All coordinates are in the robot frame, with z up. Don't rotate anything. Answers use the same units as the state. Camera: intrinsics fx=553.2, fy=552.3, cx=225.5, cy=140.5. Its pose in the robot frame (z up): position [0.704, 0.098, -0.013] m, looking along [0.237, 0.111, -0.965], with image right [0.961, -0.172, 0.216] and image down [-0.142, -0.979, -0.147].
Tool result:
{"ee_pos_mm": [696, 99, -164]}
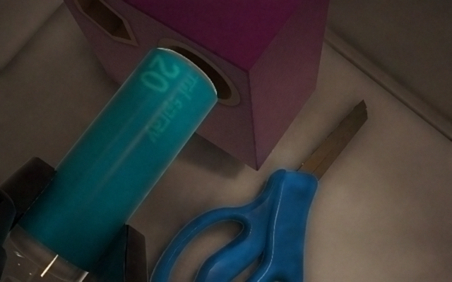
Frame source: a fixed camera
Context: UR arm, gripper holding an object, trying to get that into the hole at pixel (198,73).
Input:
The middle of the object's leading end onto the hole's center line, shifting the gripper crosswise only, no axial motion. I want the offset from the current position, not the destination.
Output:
[2, -2, -15]
